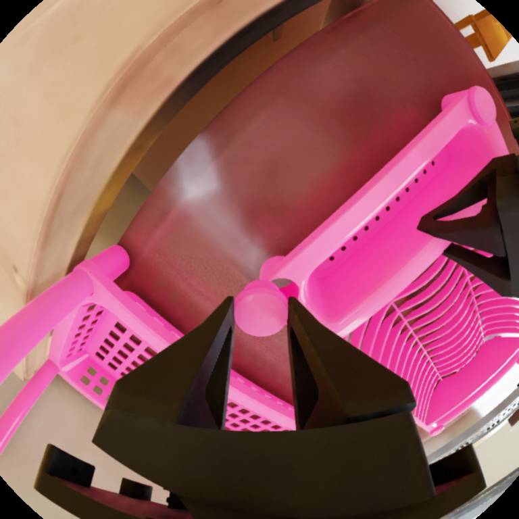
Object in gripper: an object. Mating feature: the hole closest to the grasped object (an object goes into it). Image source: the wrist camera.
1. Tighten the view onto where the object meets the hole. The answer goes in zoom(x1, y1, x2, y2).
zoom(180, 240, 310, 370)
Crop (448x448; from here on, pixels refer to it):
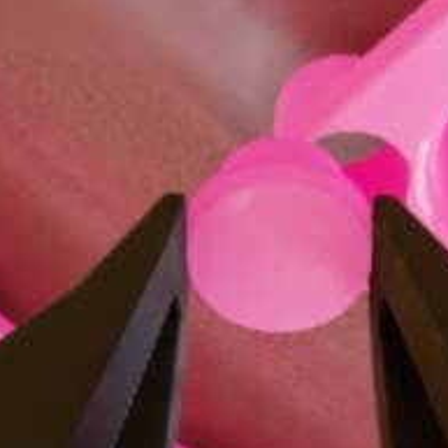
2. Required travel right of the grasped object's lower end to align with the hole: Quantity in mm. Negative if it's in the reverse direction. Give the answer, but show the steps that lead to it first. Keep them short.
Leading end at (281, 194), hole at (348, 191)
Gap along the axis ≈ 6.9 mm
Pushed straight in, it lands at (281, 174)
Its miss has a component of 66.3 px left
Scale that way ≈ 5.65 px/mm
Offset = 66.3 / 5.65 = 11.7 mm
Answer: 11.7
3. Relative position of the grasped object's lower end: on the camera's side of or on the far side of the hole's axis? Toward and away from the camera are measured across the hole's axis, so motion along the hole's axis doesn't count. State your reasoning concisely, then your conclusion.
Leading end at (281, 194), hole at (348, 191)
Gap along the axis ≈ 6.9 mm
Pushed straight in, it lands at (281, 174)
Its miss has a component of 18.8 px towards the camera
Scale that way ≈ 4.87 px/mm
Offset = 18.8 / 4.87 = 3.9 mm
Answer: camera's side
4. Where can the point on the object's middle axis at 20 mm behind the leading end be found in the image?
(279, 262)
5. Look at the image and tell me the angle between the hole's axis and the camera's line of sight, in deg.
31°
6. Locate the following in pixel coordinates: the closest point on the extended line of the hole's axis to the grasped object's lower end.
(350, 211)
